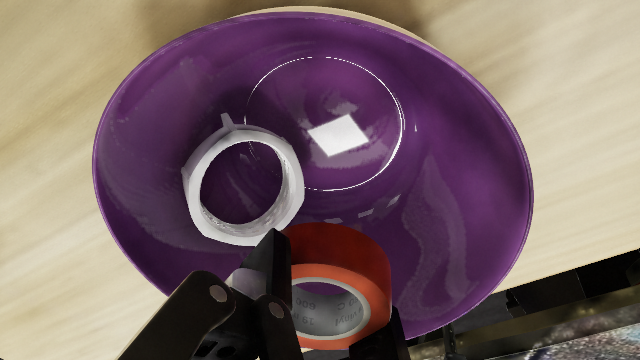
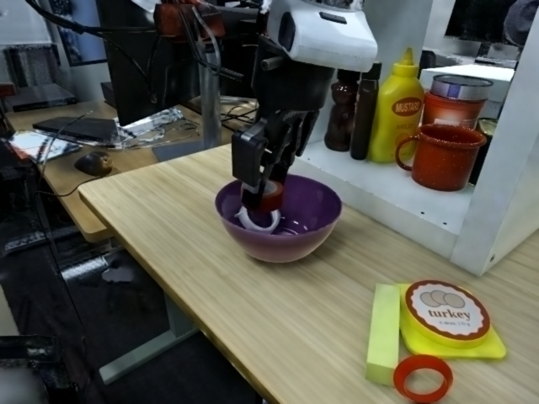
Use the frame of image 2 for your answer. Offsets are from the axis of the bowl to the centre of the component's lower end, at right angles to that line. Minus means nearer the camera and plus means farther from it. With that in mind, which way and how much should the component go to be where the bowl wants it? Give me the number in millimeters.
+10 mm

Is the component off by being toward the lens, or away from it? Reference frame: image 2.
Toward the lens, 10 mm.

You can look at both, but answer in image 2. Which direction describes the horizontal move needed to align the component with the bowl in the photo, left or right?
Right
